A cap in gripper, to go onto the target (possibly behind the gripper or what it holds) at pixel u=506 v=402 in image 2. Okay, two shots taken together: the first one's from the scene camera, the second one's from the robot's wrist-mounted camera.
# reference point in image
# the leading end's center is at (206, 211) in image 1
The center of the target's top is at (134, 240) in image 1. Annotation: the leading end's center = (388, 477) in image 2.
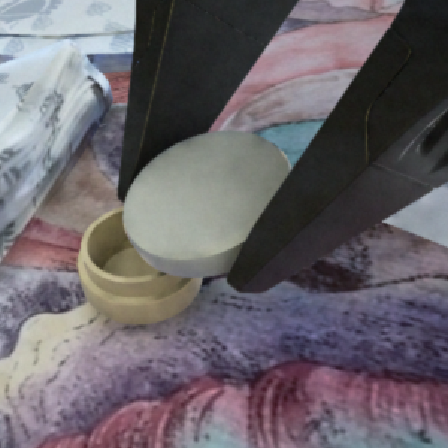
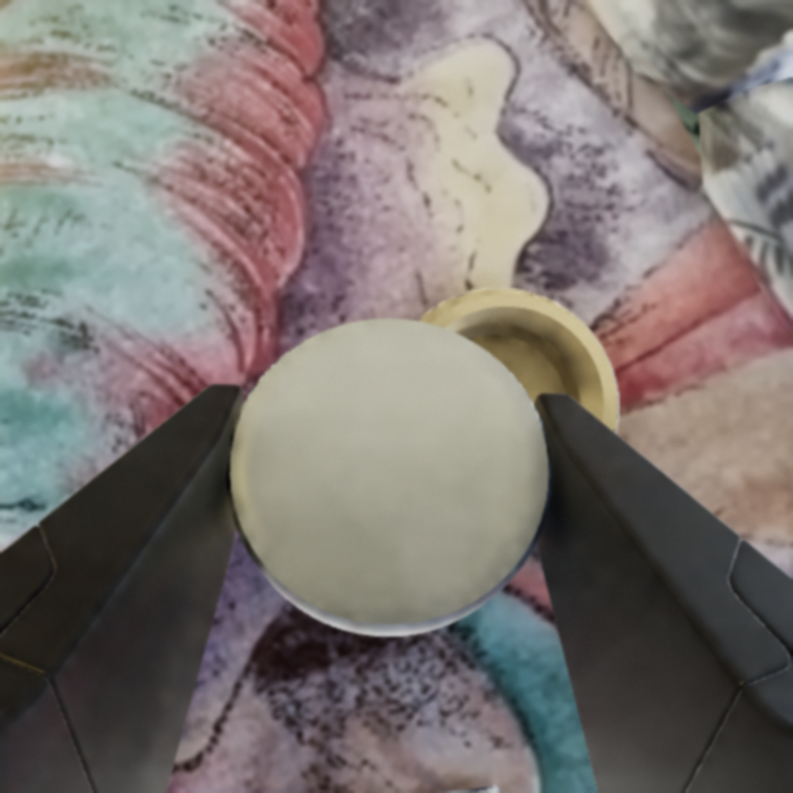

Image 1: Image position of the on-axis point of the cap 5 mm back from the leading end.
(201, 199)
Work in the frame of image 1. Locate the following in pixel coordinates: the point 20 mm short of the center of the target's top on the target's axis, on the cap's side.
(127, 189)
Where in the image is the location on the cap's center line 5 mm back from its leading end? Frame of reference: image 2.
(389, 466)
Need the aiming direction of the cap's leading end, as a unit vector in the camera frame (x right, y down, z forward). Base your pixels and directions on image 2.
[-0.04, 0.38, 0.92]
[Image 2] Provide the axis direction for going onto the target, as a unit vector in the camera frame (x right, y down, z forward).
[0.00, 0.07, 1.00]
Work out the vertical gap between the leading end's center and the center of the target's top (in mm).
16 mm
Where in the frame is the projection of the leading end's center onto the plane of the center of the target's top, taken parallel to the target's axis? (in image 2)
(389, 474)
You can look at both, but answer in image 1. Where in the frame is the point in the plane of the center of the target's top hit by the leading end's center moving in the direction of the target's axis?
(205, 254)
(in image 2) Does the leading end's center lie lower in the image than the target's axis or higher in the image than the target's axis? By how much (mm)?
lower, 11 mm
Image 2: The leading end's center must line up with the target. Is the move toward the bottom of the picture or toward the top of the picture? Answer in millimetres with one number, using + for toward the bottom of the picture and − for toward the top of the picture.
-11
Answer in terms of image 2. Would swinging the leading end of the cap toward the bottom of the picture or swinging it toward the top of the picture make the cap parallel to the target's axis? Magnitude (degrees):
up, 18°
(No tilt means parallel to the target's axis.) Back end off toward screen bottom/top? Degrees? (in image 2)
Toward screen top, 18°
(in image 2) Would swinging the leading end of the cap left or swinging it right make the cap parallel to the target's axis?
right
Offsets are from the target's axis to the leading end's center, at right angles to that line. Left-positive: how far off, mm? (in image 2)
18 mm
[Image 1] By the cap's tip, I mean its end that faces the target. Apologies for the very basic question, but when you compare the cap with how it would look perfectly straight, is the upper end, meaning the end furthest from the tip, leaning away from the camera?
No
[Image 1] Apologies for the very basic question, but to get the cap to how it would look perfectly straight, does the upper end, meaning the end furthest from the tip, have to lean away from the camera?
Yes
